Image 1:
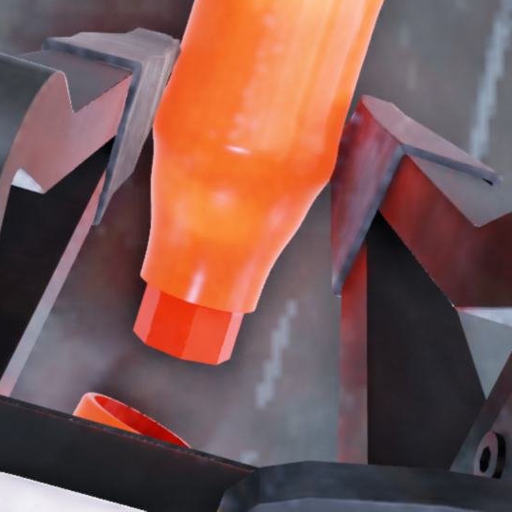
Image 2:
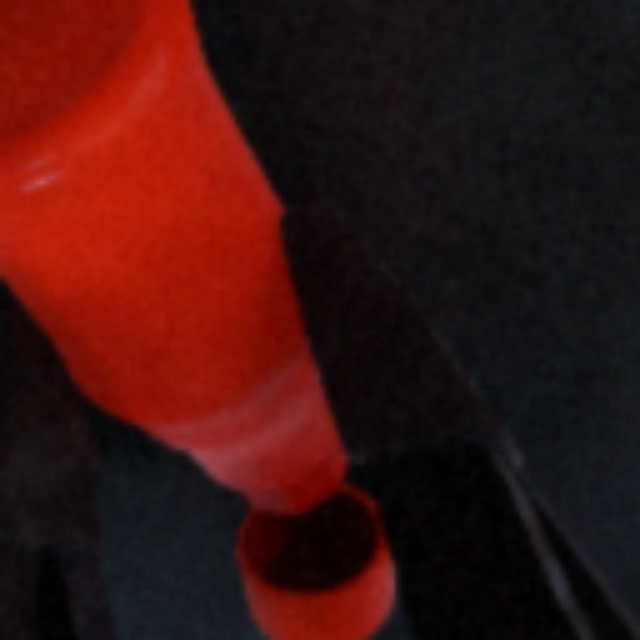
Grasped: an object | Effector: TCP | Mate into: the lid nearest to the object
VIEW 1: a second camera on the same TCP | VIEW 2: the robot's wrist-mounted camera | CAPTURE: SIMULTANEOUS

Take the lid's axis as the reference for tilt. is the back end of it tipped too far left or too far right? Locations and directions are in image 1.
left
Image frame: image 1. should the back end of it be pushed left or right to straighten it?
right
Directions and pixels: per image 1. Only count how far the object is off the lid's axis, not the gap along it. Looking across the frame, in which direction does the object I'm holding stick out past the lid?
To the left.
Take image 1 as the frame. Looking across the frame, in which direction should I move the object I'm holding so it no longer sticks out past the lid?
To the right.
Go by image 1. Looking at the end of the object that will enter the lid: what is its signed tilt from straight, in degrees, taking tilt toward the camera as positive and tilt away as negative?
-11.9°
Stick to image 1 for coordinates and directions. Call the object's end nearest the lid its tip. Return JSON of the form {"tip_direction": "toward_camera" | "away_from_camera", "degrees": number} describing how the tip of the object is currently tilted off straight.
{"tip_direction": "away_from_camera", "degrees": 11.9}
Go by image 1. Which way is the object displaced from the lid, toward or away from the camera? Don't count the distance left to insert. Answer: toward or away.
away
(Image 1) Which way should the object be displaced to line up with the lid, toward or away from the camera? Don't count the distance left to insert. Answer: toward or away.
toward
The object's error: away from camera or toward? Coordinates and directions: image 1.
Away from the camera.
